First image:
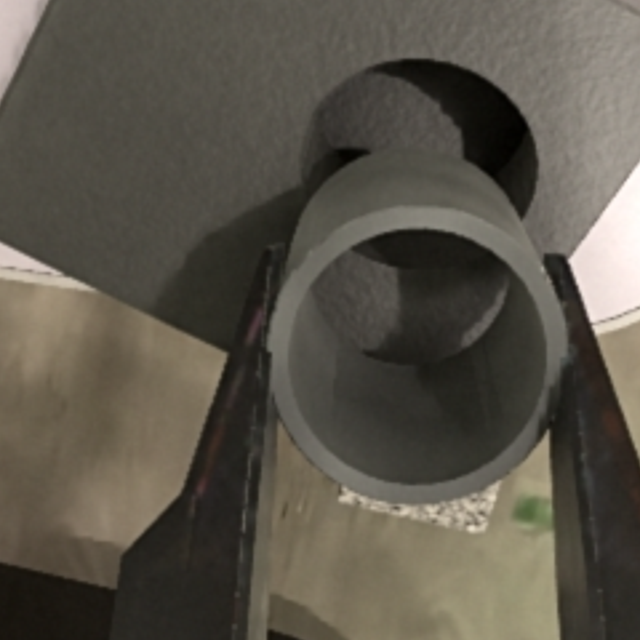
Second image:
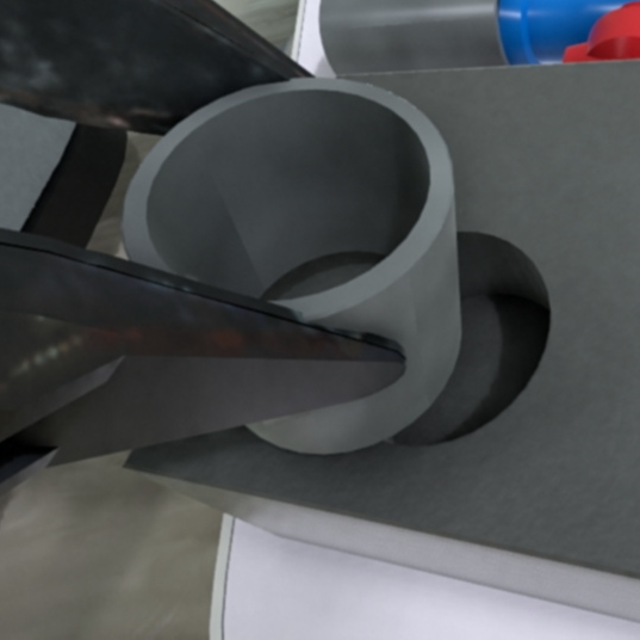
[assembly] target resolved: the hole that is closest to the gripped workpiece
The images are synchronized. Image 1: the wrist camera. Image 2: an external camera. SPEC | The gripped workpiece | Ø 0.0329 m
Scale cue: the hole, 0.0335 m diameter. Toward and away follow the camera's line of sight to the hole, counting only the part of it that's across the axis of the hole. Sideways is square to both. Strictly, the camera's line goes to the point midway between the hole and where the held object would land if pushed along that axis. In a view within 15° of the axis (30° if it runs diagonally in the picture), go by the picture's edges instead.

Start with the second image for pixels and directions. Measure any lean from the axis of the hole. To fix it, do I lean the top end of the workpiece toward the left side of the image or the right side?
Left side
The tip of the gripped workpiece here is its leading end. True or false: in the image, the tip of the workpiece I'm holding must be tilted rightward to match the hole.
True
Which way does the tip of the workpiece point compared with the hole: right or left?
Left
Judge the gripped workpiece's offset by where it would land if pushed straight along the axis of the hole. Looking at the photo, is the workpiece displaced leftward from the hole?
Yes
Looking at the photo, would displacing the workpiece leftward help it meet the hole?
No
